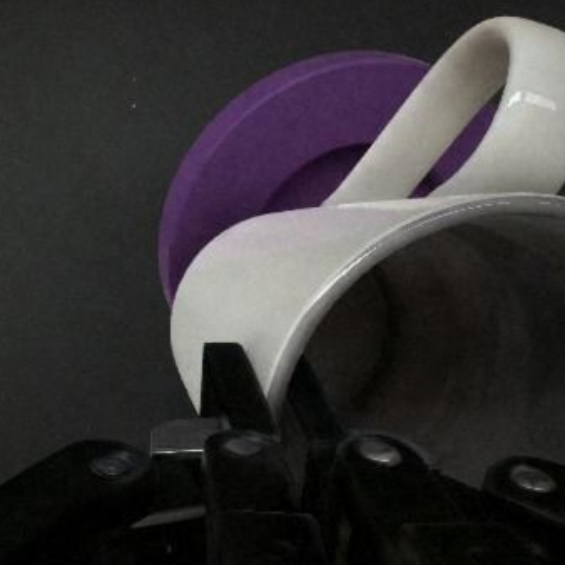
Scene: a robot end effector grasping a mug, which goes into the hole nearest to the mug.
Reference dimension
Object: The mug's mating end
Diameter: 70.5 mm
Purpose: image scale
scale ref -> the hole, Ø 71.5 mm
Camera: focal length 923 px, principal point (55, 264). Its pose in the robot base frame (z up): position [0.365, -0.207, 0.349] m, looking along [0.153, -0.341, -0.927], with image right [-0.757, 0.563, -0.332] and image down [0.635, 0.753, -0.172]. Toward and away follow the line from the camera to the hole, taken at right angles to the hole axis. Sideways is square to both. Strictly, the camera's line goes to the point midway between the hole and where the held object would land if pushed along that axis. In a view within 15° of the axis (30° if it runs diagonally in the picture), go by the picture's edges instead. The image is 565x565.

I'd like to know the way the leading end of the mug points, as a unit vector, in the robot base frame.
[0.12, -0.44, -0.89]

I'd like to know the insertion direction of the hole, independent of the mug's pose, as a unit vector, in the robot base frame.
[0.00, -0.69, -0.72]

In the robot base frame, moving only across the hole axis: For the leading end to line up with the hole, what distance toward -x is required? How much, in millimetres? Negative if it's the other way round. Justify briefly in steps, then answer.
Move to the right ≈ 32.1 mm, along [-1.00, -0.06, 0.06]
Move away from the viewer ≈ 14.9 mm, along [-0.08, 0.72, -0.69]
x: 32.1 × -1.0 + 14.9 × -0.08 = -33.3 mm
Final answer: 33.3

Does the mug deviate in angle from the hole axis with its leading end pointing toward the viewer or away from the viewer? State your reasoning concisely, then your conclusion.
Leading end at (283, 326)
50 mm back along its center line: (341, 359)
If it were straight, that would be at (356, 416)
The difference has a component of 45.7 px toward the viewer
At about 3.21 px/mm, that's 45.7 / 3.21 = 14.2 mm
Its back end leans asin(14.2 / 50) = 16° that way, so its leading end points away from the viewer
Final answer: Away

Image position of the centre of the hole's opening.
(351, 247)

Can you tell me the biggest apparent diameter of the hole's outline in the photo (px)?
223

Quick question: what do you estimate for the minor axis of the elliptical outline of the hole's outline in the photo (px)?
182

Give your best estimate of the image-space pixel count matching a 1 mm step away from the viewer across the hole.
2.6

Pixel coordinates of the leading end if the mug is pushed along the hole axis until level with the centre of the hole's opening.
(251, 286)
